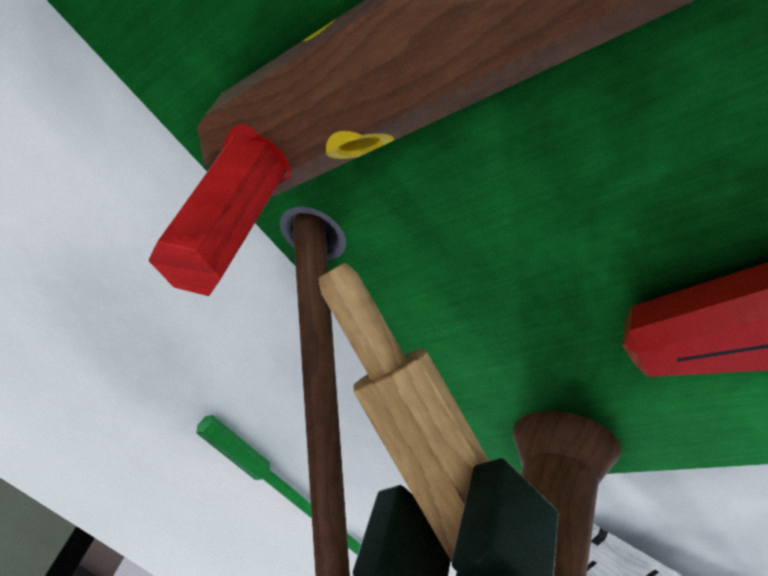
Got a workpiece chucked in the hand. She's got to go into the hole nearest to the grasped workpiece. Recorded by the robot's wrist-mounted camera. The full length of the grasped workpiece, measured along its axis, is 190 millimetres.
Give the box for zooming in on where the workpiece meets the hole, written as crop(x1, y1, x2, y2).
crop(100, 100, 480, 480)
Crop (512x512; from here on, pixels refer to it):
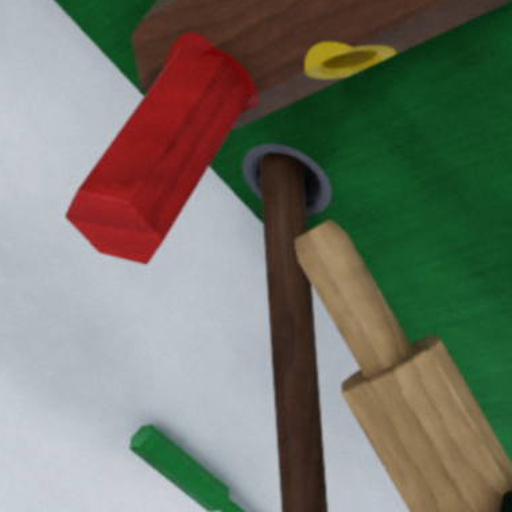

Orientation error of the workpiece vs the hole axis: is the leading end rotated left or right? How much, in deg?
18 degrees left

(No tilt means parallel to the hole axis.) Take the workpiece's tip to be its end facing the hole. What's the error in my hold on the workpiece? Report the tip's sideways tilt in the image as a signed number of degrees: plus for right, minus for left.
-18°

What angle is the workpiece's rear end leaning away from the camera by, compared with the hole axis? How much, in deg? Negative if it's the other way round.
8

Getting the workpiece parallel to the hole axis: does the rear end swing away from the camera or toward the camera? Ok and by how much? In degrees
8 degrees toward

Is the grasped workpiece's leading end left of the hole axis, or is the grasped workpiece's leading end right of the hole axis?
Left

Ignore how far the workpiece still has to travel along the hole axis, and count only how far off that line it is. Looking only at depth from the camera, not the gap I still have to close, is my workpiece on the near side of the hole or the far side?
It's on the near side.

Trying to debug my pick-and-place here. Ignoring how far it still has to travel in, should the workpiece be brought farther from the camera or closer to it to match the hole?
Farther

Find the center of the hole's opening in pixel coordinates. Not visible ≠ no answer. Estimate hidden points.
[350, 62]

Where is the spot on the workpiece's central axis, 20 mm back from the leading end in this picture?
[381, 349]

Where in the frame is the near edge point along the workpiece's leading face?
[312, 228]

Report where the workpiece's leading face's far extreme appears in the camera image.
[312, 228]

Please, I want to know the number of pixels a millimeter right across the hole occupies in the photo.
6.7

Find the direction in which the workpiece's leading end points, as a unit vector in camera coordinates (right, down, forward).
[-0.49, -0.87, -0.06]

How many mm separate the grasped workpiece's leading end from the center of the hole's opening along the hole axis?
24.1 mm

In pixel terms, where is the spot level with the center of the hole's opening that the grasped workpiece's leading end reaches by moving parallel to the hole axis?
[278, 67]
